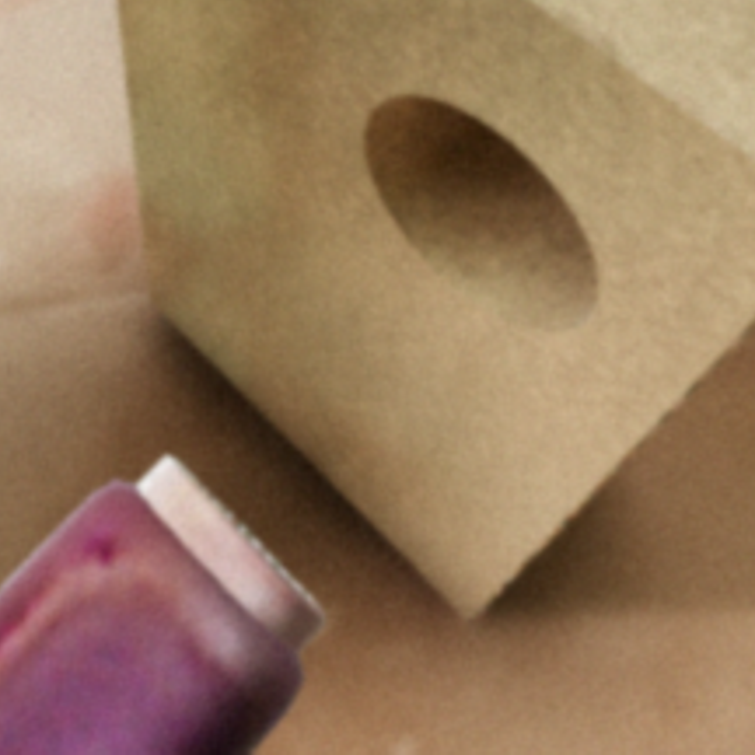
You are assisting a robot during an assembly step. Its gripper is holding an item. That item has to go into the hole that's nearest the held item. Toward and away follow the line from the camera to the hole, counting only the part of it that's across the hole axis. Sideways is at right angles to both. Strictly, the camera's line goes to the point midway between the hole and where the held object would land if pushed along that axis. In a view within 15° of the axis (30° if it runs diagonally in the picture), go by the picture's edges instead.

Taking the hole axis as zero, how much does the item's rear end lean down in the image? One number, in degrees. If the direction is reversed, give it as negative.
3
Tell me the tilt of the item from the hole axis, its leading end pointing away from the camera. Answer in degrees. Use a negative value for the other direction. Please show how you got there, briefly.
If it were straight, the item would be seen about 79° from end-on
It's seen about 91° from end-on
Its rear end leans 91 - 79 = 12° away from the camera, so its leading end points toward the camera
Final answer: -12
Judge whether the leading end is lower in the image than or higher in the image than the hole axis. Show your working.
Leading end at [247, 533], hole at [472, 216]
Gap along the axis ≈ 30.7 mm
Pushed straight in, it lands at [512, 272]
Its miss has a component of 67.4 px down in the image
Scale that way ≈ 12.32 px/mm
Offset = 67.4 / 12.32 = 5.5 mm
Final answer: Lower
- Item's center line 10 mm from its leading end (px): [148, 642]
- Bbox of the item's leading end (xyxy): [169, 452, 328, 618]
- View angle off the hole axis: 61 degrees
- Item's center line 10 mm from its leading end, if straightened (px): [142, 637]
